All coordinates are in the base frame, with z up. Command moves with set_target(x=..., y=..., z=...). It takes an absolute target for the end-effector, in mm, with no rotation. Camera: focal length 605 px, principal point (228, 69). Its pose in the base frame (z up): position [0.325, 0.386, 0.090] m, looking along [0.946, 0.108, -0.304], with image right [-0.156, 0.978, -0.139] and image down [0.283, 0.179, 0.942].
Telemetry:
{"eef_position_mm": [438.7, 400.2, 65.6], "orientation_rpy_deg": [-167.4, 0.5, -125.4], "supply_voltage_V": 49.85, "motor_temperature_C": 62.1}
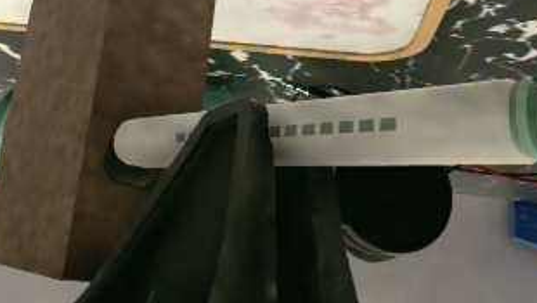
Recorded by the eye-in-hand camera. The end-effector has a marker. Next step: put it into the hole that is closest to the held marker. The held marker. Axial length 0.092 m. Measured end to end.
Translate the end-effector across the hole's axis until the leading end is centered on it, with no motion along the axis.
set_target(x=440.5, y=403.2, z=68.5)
